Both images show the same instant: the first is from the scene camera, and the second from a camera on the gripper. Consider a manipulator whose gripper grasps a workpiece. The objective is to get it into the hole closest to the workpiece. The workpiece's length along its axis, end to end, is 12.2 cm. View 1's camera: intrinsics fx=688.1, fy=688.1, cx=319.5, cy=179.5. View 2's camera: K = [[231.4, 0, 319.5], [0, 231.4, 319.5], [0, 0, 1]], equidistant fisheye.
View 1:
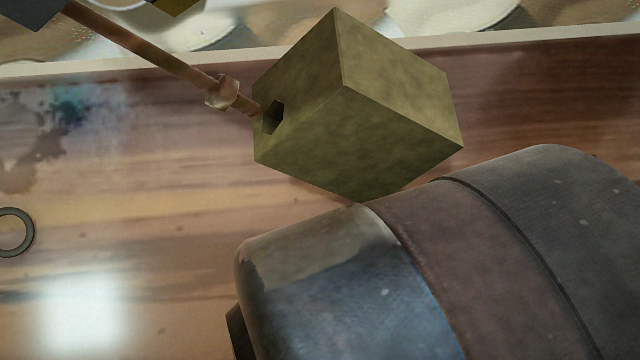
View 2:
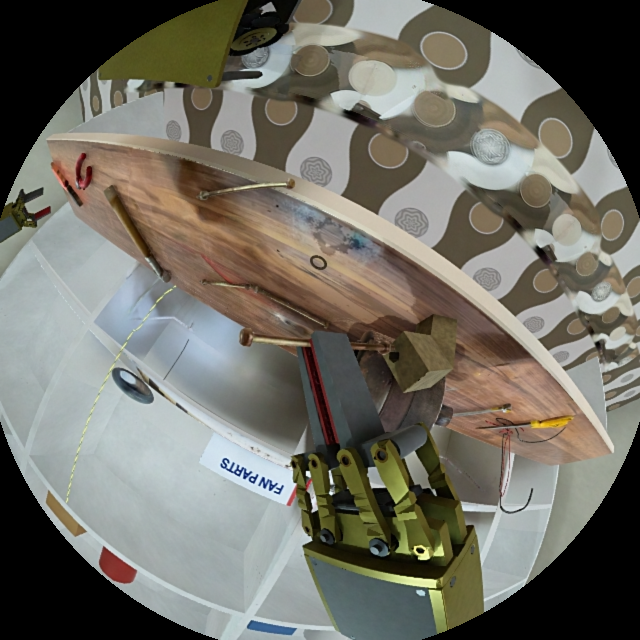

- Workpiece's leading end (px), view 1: (256, 112)
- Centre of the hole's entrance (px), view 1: (272, 117)
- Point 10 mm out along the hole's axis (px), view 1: (243, 103)
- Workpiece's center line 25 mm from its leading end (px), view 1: (183, 71)
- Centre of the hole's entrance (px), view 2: (394, 355)
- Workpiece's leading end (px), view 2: (392, 348)
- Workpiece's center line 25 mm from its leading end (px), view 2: (374, 347)
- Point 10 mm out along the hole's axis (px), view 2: (386, 355)
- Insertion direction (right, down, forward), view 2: [0.82, 0.13, 0.56]
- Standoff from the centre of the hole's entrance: 2 mm
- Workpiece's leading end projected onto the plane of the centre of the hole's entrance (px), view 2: (394, 348)
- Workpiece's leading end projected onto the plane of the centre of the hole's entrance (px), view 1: (262, 114)

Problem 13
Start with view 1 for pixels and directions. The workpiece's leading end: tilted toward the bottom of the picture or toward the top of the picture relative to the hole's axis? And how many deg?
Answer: 5° down

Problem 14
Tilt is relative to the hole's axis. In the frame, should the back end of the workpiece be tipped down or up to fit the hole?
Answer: down

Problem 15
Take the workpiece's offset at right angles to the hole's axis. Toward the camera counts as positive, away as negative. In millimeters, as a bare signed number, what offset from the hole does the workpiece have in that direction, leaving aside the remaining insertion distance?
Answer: -6
